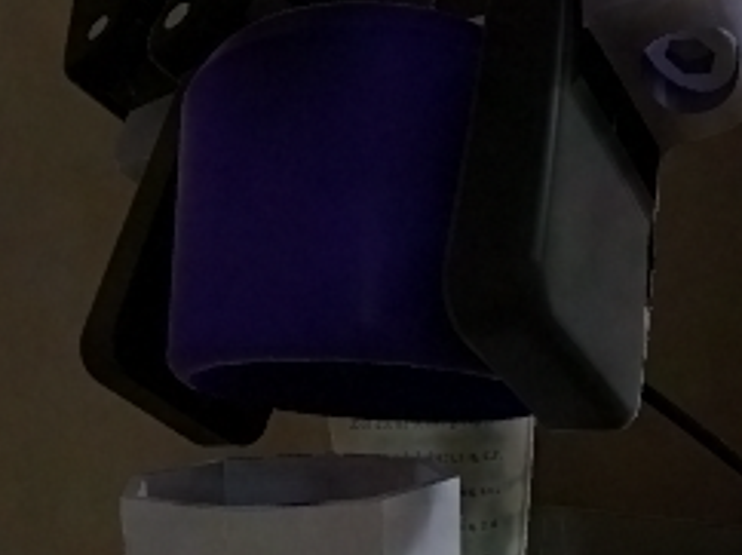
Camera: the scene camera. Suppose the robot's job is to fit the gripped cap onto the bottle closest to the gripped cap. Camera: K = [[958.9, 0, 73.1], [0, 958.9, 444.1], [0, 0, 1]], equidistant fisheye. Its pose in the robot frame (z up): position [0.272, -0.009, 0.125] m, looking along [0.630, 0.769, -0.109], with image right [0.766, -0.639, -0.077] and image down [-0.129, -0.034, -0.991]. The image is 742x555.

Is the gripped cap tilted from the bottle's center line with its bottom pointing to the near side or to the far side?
Near side
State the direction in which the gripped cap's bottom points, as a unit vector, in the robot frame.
[-0.24, -0.03, -0.97]
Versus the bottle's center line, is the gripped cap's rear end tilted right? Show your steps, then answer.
Bottom at [369, 398]
30 mm back along its center line: [377, 87]
If it were straight, that would be at [340, 64]
The difference has a component of 37.8 px right
At about 10.67 px/mm, that's 37.8 / 10.67 = 3.5 mm
Its rear end leans asin(3.5 / 30) = 7° that way, so its bottom points left
Final answer: Yes
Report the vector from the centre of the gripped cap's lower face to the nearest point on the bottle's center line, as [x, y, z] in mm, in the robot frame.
[-4.0, 6.8, 0.0]
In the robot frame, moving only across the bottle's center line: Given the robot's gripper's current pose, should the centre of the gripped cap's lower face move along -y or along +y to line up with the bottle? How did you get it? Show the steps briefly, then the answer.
Move right ≈ -7.8 mm, along [0.58, -0.82, 0.00]
Move to the far side ≈ 0.7 mm, along [0.82, 0.58, 0.00]
y: -7.8 × -0.82 + 0.7 × 0.58 = 6.8 mm
Final answer: +y
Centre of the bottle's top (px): [286, 476]
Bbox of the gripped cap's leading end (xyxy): [166, 360, 570, 424]
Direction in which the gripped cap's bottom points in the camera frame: [-0.09, 0.99, -0.07]
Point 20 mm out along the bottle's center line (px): [271, 254]
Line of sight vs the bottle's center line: 81°
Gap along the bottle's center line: 6.7 mm
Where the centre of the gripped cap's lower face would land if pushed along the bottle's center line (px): [372, 474]
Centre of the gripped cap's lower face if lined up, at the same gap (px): [282, 402]
